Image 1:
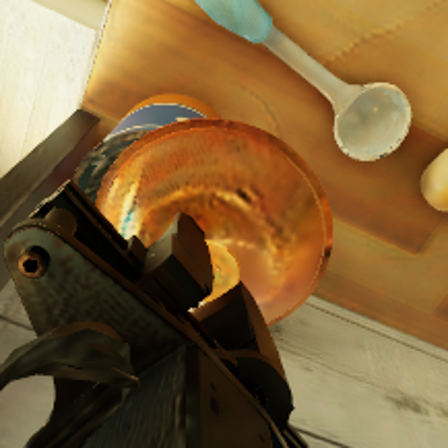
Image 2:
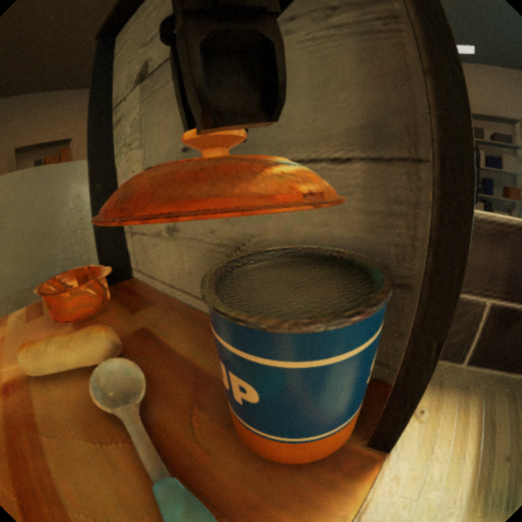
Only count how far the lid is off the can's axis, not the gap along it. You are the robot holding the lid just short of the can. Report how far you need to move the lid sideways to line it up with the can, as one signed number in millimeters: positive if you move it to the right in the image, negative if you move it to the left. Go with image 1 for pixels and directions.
-24 mm
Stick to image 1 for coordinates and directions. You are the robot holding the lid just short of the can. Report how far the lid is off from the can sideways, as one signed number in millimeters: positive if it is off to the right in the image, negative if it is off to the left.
+24 mm
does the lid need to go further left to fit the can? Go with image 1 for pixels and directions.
yes
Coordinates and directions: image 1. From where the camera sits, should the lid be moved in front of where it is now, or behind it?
behind
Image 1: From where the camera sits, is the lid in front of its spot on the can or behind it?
in front
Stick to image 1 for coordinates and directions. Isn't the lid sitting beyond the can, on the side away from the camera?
No
